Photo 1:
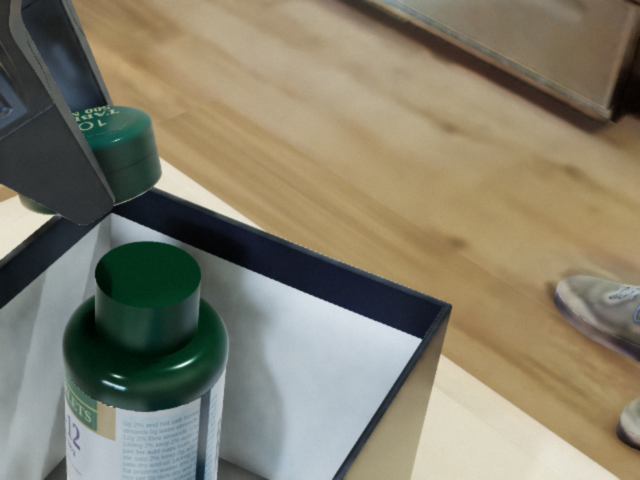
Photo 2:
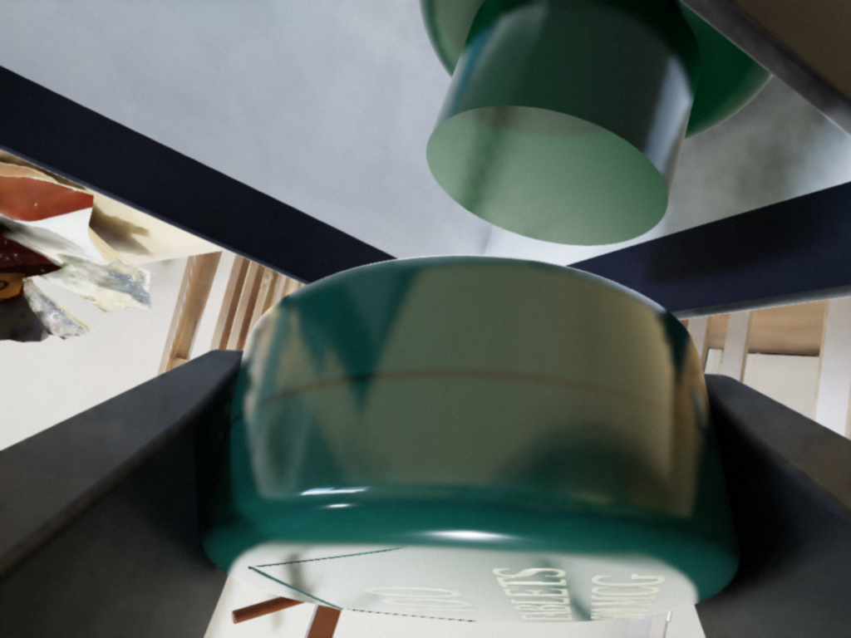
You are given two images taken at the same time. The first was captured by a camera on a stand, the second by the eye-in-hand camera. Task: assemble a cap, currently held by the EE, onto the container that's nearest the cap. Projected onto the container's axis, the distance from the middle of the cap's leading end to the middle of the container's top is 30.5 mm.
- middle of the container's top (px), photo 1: x=148, y=273
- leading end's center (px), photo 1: x=92, y=188
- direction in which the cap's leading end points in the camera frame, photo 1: [0.15, 0.91, 0.39]
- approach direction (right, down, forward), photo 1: [-0.11, 0.79, 0.61]
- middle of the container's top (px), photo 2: x=541, y=186
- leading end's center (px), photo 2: x=466, y=380
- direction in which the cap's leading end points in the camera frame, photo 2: [0.05, -0.85, 0.52]
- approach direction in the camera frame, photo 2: [0.31, -0.91, 0.27]
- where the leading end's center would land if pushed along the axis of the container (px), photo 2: x=553, y=107
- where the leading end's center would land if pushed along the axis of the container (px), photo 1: x=92, y=272
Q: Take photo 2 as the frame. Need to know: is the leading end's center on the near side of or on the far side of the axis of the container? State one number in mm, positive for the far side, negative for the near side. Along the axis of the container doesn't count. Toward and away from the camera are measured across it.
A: -16.0
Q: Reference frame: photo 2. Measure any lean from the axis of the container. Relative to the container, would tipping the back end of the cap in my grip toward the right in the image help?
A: No
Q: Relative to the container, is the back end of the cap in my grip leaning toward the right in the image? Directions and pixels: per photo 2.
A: Yes
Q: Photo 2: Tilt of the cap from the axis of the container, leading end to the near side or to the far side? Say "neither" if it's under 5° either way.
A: far side
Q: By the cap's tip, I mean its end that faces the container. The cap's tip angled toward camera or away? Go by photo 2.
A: away
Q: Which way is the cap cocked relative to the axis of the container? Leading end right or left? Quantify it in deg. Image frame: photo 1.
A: right, 13°
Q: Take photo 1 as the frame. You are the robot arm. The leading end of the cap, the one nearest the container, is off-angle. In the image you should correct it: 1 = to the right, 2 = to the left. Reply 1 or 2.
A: 2
